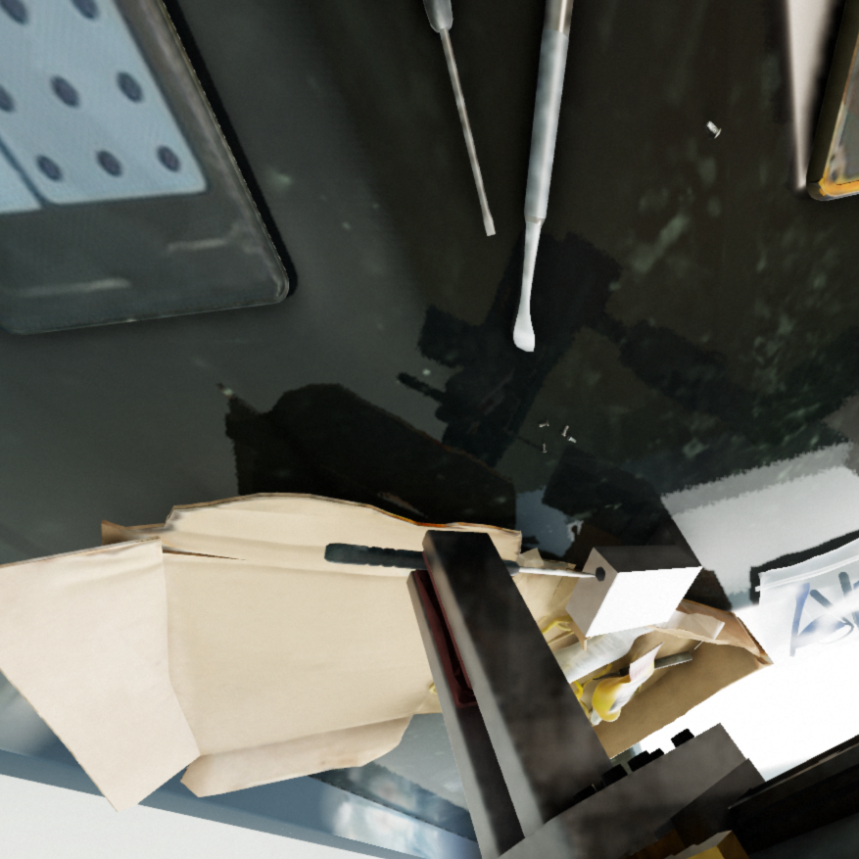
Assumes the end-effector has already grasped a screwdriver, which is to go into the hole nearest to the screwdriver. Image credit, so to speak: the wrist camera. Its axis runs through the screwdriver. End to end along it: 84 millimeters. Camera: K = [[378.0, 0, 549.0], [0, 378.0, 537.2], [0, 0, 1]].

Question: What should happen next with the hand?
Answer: Tilt the screwdriver's rear end 6.9 degrees down in the image, pivoting on its leading end. Then guide it straight in.

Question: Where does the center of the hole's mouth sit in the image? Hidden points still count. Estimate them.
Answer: (600, 574)

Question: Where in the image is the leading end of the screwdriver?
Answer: (594, 575)

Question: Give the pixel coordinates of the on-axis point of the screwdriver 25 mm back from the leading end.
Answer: (535, 570)

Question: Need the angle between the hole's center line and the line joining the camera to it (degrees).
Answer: 47.6

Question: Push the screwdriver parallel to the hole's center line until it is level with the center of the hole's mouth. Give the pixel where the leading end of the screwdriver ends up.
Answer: (600, 575)

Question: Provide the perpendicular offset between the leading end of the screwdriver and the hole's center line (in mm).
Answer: 0.5
